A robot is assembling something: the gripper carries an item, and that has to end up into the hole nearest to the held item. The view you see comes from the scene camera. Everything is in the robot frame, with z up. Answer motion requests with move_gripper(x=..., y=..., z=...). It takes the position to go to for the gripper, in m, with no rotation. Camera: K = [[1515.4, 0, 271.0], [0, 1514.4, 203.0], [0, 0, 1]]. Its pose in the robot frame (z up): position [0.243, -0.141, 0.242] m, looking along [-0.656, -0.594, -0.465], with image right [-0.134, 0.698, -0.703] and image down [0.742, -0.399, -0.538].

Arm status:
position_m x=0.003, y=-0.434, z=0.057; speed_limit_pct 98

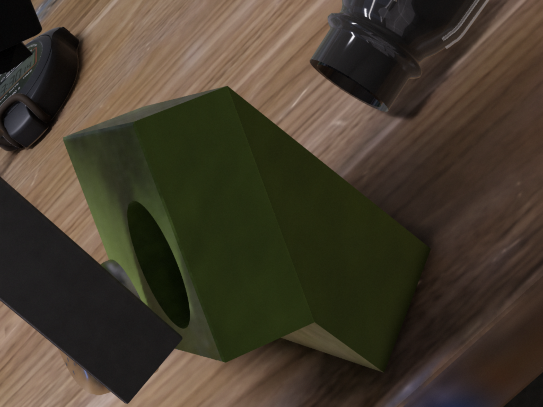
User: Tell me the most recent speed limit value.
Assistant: 98%
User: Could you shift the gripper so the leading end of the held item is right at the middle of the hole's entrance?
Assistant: move_gripper(x=-0.009, y=-0.424, z=0.059)
